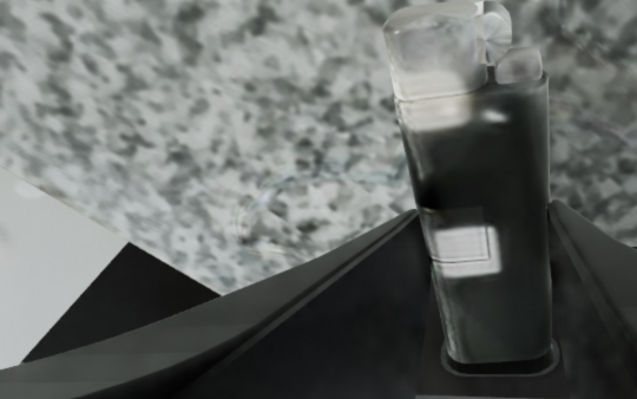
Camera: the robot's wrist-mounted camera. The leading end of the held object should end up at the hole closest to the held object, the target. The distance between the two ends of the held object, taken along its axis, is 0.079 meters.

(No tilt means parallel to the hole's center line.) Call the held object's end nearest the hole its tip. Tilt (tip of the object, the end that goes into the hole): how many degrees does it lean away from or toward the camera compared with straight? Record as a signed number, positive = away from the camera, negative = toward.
4°

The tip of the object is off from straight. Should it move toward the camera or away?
toward

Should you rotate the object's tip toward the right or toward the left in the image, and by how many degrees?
Toward the left, 5°

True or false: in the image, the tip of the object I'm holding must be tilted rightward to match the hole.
False
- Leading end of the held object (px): [499, 342]
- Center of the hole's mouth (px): [499, 350]
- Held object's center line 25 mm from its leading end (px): [490, 265]
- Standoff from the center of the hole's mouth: 3 mm
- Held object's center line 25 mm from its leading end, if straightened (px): [500, 260]
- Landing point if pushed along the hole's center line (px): [499, 350]
